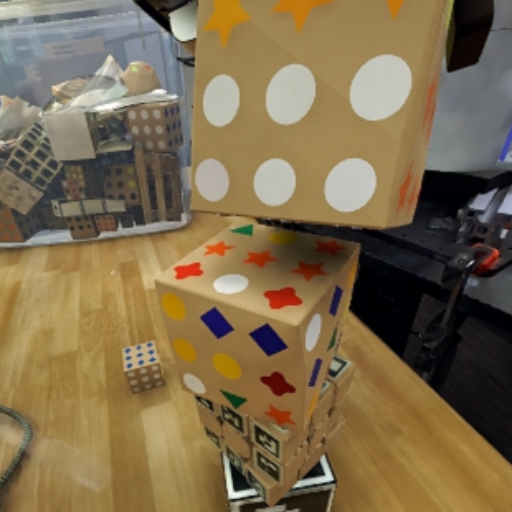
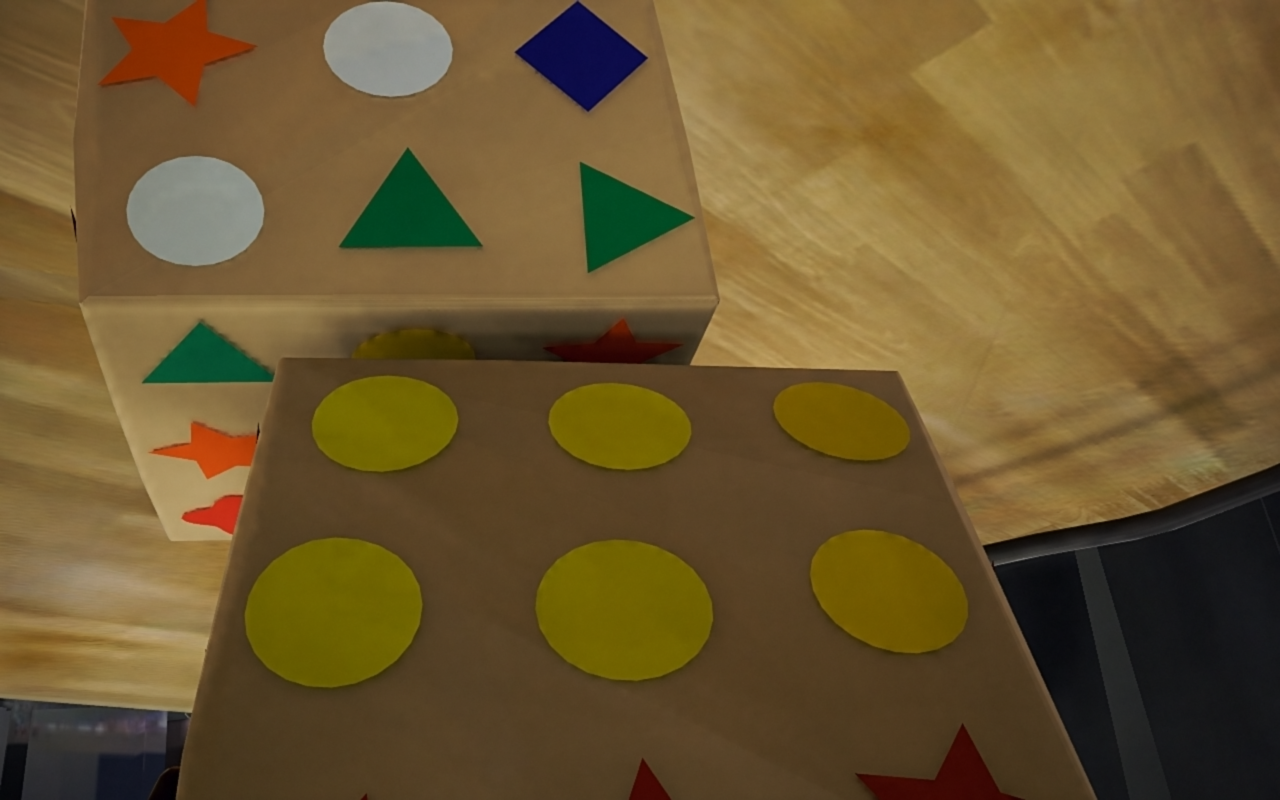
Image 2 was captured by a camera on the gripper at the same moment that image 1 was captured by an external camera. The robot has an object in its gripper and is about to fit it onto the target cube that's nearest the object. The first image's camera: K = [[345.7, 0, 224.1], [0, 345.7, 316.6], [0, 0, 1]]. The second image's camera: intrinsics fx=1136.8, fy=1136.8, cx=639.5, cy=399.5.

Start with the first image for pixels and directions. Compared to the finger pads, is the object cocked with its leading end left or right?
left
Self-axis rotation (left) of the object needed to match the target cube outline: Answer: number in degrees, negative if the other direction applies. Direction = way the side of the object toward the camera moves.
1.8
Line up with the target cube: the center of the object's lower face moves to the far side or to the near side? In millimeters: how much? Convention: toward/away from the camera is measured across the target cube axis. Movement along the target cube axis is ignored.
far side, 3.3 mm
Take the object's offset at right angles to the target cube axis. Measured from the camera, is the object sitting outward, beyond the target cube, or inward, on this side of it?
Inward
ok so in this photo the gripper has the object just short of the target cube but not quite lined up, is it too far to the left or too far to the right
too far to the right
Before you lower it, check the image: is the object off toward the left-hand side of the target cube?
No
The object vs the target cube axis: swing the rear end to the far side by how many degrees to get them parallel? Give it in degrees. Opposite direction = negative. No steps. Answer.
-20.4
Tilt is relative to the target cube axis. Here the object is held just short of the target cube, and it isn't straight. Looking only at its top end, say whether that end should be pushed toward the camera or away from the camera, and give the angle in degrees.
Toward the camera, 20.4°
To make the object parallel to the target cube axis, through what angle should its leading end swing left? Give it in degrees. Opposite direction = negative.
-5.8
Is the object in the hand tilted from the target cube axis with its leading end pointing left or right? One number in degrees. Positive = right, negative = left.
-5.8
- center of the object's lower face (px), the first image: [308, 220]
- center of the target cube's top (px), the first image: [259, 258]
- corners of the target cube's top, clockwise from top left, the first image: [151, 277], [236, 218], [362, 240], [298, 324]
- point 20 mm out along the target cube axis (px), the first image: [258, 204]
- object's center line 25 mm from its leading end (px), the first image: [320, 134]
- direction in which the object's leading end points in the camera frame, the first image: [-0.06, 0.94, 0.32]
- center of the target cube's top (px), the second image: [407, 447]
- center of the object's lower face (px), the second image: [575, 561]
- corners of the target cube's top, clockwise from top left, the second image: [65, 310], [725, 312], [611, 529], [167, 550]
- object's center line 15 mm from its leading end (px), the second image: [589, 684]
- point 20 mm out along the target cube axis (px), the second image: [414, 626]
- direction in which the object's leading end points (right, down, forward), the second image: [-0.13, -0.67, 0.73]
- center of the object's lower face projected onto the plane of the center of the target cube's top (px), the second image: [560, 426]
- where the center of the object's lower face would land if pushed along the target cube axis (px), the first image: [306, 262]
